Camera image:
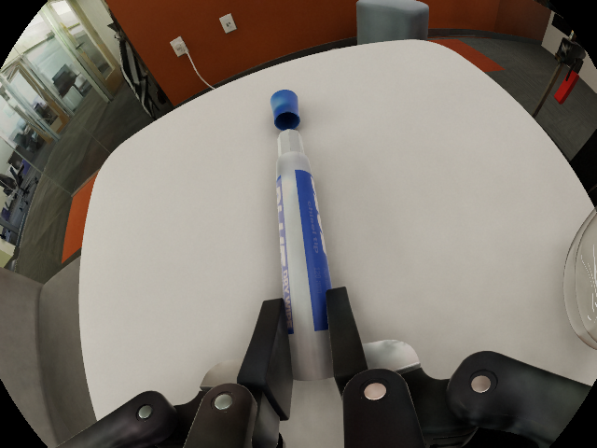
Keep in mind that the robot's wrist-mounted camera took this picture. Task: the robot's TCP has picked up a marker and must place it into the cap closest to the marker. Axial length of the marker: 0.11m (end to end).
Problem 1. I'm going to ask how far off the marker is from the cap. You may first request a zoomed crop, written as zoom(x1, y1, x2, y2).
zoom(230, 70, 350, 190)
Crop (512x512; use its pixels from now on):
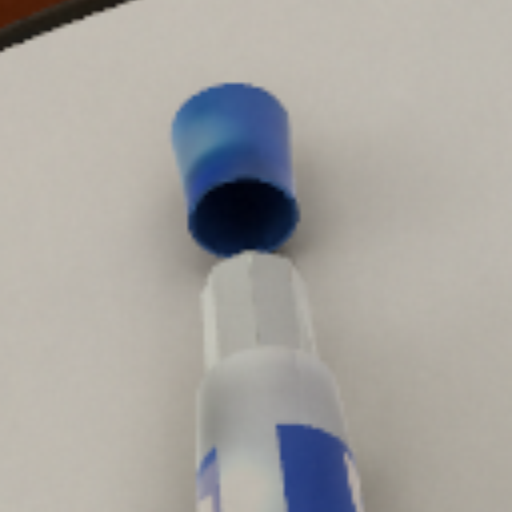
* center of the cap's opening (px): x=243, y=218
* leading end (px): x=253, y=289
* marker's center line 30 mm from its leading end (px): x=275, y=471
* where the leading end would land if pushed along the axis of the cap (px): x=239, y=197
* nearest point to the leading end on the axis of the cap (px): x=257, y=311
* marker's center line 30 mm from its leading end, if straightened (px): x=280, y=477
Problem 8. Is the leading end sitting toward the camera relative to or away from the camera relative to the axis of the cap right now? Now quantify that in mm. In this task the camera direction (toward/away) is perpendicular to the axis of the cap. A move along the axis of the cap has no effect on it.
toward, 4.0 mm
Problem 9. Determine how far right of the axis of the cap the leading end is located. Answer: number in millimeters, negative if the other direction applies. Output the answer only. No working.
0.0
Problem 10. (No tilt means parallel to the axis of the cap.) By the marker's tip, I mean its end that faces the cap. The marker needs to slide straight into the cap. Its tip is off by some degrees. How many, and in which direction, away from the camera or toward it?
2.1 degrees, away from the camera.
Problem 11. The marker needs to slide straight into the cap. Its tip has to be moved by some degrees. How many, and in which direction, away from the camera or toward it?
2.1 degrees, toward the camera.
